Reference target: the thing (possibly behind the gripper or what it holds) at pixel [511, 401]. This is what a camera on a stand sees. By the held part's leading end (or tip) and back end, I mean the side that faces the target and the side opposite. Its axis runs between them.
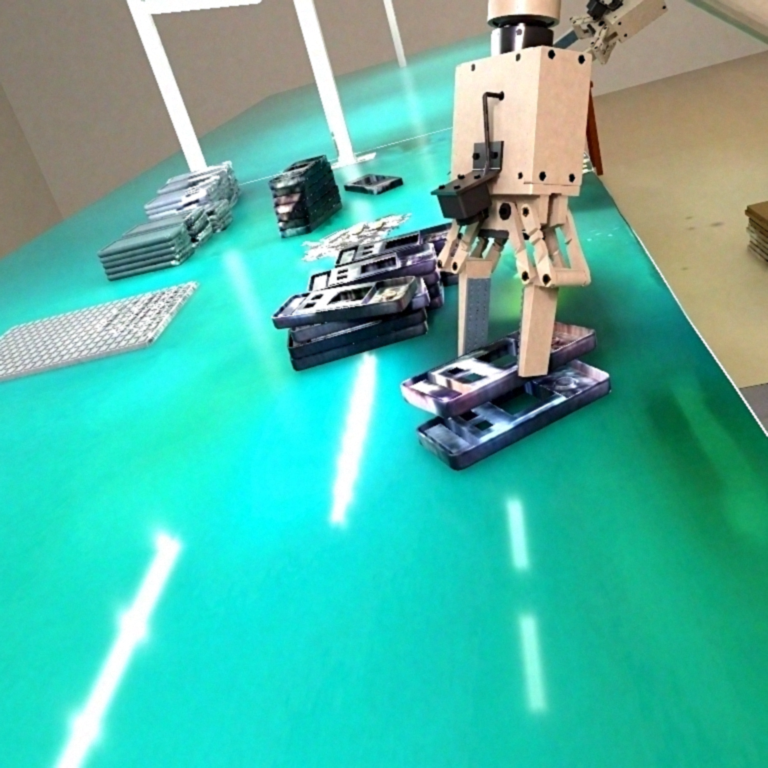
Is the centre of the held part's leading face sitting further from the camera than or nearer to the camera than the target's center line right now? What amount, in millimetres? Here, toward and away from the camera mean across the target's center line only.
1.4 mm nearer
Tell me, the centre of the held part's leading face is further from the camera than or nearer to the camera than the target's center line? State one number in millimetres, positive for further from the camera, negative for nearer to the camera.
-1.4
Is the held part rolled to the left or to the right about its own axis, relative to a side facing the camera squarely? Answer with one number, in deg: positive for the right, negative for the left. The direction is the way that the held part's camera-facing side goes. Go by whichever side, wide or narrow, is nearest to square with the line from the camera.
36
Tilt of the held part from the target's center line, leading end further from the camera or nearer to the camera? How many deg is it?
4 degrees nearer
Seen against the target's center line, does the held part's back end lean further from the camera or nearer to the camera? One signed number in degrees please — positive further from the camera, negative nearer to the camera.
4
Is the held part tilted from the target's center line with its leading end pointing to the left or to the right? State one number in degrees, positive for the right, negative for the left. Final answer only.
-2
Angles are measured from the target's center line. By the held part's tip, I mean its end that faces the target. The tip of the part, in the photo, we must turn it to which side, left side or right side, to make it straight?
right
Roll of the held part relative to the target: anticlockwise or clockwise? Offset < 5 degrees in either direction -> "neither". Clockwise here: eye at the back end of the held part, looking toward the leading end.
Anticlockwise
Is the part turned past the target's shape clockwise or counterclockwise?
counterclockwise
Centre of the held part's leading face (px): x=501, y=373
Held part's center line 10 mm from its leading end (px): x=499, y=359
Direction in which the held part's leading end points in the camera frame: [0.22, 0.91, 0.36]
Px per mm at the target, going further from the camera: 0.7
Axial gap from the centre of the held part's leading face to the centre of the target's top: 23.4 mm
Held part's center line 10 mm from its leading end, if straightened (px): x=498, y=360
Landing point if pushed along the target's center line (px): x=508, y=403
